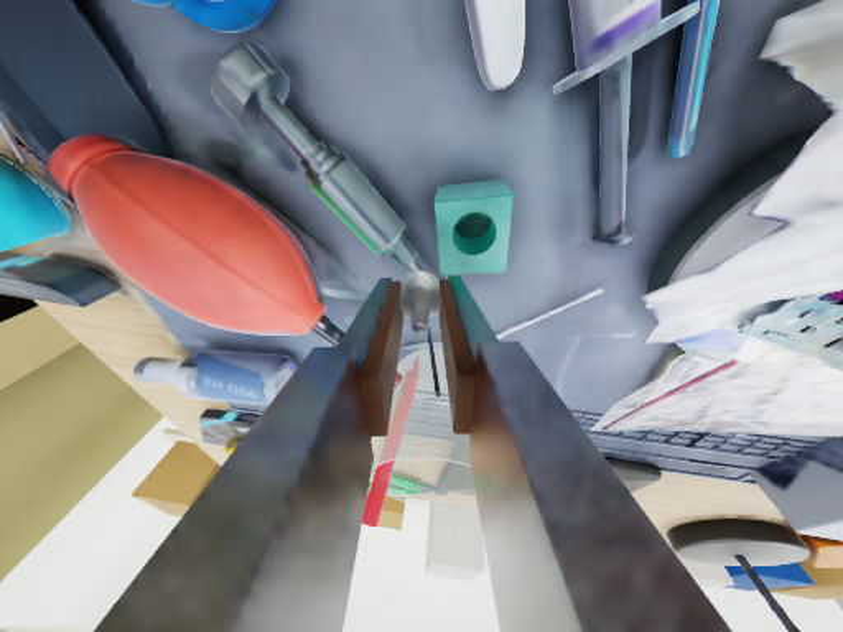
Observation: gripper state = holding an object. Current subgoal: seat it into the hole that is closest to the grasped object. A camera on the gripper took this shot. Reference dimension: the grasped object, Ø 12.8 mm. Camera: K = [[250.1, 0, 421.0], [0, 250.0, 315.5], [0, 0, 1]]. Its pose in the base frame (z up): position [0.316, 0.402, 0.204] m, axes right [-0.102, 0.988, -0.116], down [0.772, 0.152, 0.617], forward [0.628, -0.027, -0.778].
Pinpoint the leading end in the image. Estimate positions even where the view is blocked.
(420, 287)
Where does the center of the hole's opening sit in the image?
(474, 234)
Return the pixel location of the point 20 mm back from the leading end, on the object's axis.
(419, 328)
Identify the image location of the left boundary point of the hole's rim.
(451, 233)
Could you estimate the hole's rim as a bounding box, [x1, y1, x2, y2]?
[452, 212, 496, 255]
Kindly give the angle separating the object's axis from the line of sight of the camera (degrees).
33.6
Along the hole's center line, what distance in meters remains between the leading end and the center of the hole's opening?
0.023 m
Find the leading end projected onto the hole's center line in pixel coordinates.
(477, 261)
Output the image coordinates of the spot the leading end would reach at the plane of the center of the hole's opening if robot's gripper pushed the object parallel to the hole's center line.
(427, 258)
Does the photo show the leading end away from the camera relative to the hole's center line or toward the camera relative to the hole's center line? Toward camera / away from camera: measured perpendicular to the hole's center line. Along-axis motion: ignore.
away
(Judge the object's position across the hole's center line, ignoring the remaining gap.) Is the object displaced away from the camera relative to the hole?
Yes
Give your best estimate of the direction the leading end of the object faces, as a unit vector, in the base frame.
[-0.02, -0.10, -0.99]
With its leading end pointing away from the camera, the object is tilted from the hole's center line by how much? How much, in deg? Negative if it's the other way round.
-1.6
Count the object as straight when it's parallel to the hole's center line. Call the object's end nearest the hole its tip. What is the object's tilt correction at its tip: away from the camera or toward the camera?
The tip needs 1.6° away from the camera.
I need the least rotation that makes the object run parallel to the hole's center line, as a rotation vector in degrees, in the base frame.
[6, -1, 0]
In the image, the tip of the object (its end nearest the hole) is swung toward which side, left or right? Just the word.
left
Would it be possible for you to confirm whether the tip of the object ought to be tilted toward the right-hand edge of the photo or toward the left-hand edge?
It ought to be tilted toward the right-hand edge.
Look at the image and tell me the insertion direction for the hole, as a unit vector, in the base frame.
[0.00, 0.00, -1.00]
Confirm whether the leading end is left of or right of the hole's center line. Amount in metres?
0.017 m left
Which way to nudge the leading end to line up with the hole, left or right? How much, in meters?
0.017 m right
